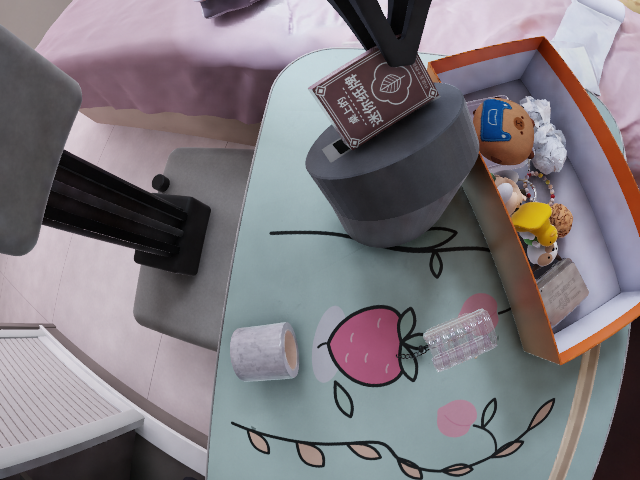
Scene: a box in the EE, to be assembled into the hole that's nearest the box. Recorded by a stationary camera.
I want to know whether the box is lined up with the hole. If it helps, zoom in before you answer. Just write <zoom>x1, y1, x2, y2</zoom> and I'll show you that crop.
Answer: <zoom>300, 30, 510, 240</zoom>
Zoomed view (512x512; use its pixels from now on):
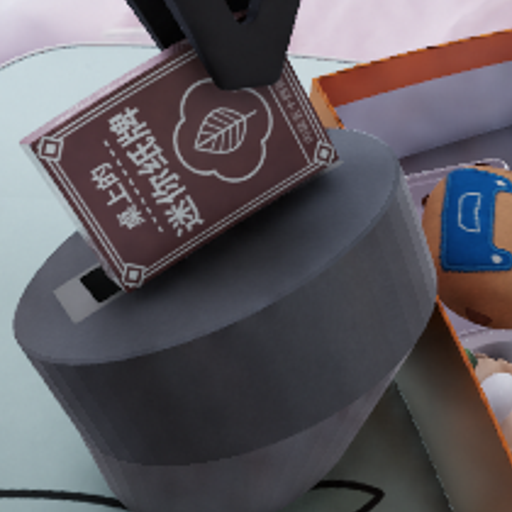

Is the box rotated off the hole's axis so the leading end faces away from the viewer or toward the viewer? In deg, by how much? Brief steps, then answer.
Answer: If it were straight, the box would be seen about 68° from end-on
It's seen about 72° from end-on
Its rear end leans 72 - 68 = 4° away from the viewer, so its leading end points toward the viewer
Answer: toward, 4 degrees

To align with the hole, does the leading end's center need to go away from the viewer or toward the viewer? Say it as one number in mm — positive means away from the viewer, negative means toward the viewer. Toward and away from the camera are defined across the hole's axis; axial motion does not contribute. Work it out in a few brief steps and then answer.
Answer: Leading end at [223, 217], hole at [194, 225]
Gap along the axis ≈ 2.8 mm
Pushed straight in, it lands at [228, 227]
Its miss has a component of 16.0 px toward the viewer
Scale that way ≈ 1.5 px/mm
Offset = 16.0 / 1.5 = 10.7 mm
Answer: 10.7

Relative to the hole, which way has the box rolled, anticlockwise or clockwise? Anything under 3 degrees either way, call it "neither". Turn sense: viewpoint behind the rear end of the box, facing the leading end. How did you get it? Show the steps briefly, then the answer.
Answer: Across its leading end, its midline runs from [118, 286] to [322, 155]
Matched to the hole, that would run from [117, 285] to [323, 156]
So it's rolled about 1° anticlockwise
Answer: neither

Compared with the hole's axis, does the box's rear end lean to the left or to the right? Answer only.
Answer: left

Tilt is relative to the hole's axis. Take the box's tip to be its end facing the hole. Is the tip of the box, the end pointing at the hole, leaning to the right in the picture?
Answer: Yes
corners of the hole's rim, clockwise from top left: [78, 278], [277, 159], [316, 173], [98, 304]
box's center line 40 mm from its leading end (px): [137, 75]
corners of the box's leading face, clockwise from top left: [109, 278], [304, 152], [341, 159], [128, 295]
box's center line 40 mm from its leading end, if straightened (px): [146, 72]
